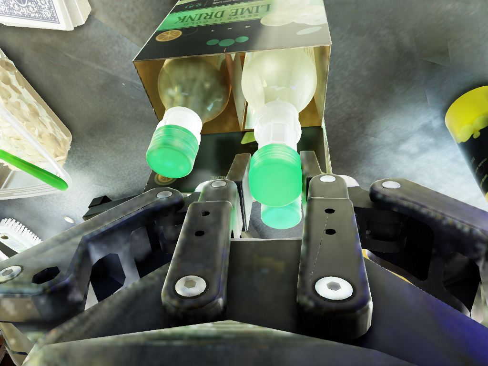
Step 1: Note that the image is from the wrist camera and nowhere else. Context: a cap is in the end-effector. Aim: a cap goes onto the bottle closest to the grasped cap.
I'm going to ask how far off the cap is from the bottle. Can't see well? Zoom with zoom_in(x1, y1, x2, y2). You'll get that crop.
zoom_in(240, 110, 340, 210)
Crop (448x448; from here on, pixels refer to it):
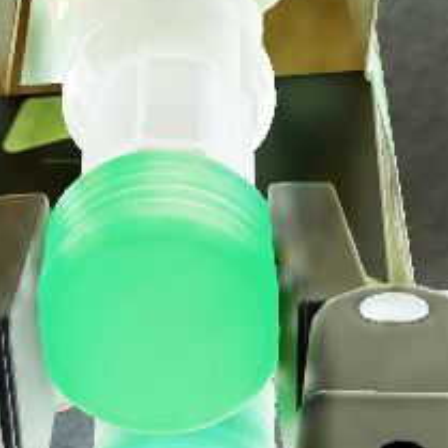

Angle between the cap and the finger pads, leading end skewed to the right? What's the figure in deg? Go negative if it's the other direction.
0.8

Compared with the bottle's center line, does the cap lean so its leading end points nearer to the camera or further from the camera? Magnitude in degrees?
Further, 17.1 deg

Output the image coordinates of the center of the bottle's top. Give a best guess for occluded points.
(165, 202)

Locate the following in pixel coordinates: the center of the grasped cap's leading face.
(161, 249)

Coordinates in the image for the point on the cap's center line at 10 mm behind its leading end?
(159, 295)

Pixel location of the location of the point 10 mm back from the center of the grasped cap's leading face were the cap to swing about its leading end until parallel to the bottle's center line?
(160, 318)

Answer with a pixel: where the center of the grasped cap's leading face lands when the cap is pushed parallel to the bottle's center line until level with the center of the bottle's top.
(162, 201)
